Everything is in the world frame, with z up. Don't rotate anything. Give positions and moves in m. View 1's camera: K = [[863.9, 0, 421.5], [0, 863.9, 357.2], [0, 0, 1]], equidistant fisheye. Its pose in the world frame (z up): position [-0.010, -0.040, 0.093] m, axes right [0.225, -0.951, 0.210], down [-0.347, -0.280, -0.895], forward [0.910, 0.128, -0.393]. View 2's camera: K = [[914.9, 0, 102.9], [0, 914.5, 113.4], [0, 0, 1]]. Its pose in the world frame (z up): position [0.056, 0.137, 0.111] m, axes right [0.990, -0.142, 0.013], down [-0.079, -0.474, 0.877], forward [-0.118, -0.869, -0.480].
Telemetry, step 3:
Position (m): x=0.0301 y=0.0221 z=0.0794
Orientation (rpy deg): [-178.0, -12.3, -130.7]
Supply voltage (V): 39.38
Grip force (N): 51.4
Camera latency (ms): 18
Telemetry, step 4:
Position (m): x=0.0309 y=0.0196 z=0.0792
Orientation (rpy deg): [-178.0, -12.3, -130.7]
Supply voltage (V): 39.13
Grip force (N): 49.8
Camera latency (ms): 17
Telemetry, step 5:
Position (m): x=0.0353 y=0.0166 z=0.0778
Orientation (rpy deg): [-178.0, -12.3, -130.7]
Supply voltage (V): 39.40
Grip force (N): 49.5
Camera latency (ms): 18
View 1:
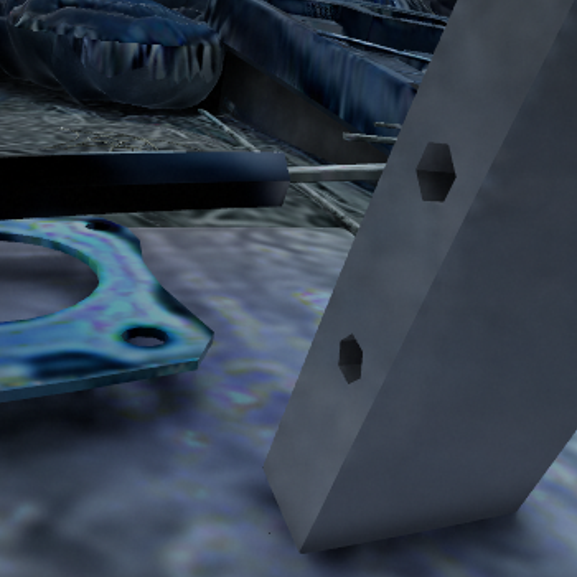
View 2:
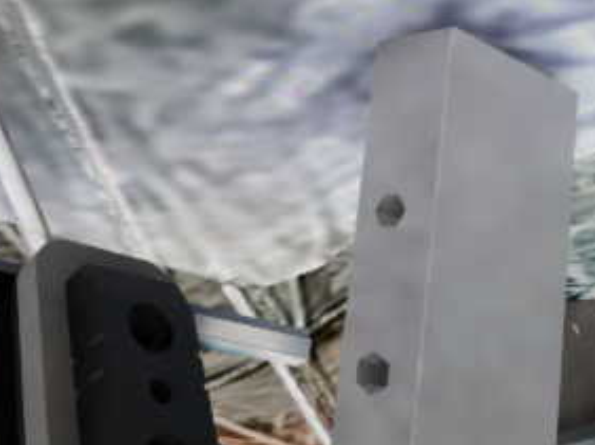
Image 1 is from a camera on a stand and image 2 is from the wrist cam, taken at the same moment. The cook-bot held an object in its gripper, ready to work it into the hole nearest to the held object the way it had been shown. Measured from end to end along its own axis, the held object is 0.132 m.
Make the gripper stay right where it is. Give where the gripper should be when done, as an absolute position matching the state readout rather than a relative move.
x=0.0353 y=0.0166 z=0.0778
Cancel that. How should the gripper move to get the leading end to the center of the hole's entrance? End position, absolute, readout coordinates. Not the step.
x=0.0479 y=0.0037 z=0.0795
